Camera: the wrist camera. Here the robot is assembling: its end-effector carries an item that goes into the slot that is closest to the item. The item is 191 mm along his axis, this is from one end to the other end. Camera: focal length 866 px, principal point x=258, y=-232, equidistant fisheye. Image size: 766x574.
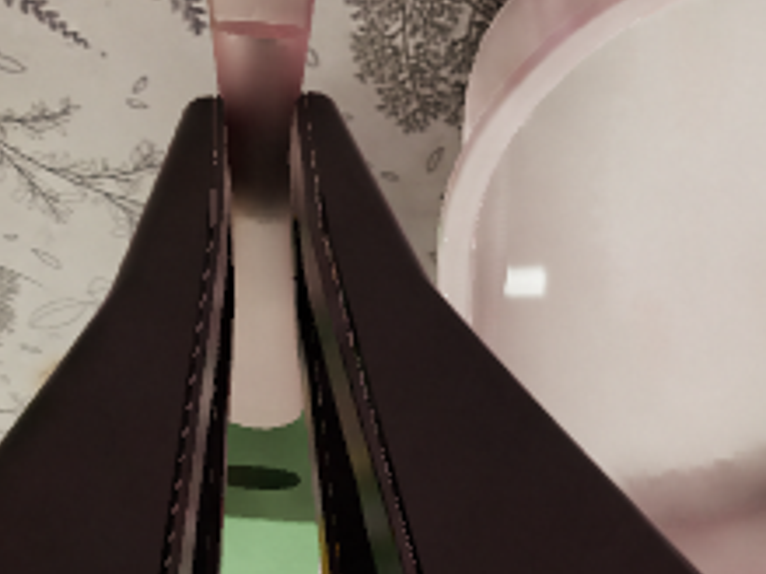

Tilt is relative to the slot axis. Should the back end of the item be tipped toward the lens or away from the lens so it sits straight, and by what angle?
Away from the lens, 17°
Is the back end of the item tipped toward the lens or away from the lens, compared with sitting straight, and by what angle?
Toward the lens, 17°
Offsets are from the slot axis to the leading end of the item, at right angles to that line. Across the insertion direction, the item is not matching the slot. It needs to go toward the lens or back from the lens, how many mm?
Back from the lens, 5.0 mm.
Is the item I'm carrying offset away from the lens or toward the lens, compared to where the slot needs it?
It's offset toward the lens.
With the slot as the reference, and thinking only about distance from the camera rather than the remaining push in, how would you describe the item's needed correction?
Further from the camera
